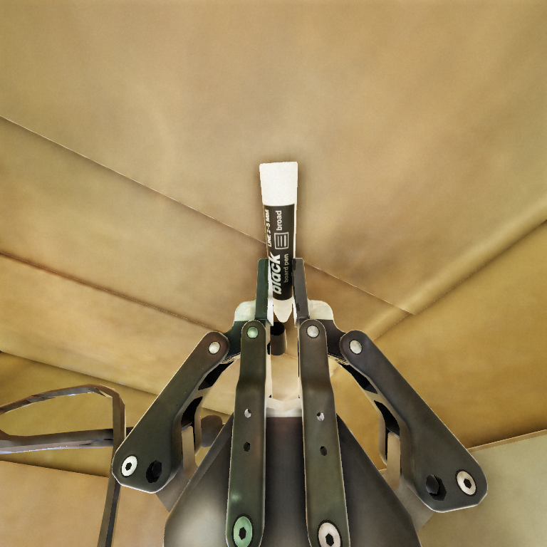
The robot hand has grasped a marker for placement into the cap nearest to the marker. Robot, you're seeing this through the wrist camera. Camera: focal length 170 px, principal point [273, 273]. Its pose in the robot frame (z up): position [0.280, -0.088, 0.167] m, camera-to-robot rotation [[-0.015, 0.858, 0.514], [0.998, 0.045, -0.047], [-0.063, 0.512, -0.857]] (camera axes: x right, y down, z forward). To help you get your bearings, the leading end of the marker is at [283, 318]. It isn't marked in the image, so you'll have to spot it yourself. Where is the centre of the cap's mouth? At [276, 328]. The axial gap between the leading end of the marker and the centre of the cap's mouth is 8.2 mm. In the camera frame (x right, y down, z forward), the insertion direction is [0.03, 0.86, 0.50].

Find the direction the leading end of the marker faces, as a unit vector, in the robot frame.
[1.00, 0.06, -0.06]

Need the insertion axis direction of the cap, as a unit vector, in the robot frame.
[1.00, 0.05, 0.01]

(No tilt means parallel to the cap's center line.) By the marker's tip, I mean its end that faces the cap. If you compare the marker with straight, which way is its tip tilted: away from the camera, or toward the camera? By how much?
Away from the camera, 4 degrees

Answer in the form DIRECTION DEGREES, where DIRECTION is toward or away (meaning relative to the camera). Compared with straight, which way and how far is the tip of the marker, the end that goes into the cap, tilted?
away 4

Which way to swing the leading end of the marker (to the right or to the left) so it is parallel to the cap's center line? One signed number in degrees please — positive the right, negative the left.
-1

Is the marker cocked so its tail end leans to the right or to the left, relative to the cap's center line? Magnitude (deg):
1° left

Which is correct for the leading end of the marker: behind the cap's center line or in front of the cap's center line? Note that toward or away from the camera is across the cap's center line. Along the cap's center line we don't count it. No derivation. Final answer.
behind

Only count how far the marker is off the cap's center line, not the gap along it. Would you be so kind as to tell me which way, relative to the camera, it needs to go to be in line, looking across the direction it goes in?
Toward the camera
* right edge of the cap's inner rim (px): [284, 328]
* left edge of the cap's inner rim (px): [267, 328]
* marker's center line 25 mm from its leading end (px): [282, 296]
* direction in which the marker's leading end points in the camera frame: [0.05, 0.83, 0.56]
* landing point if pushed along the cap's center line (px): [283, 325]
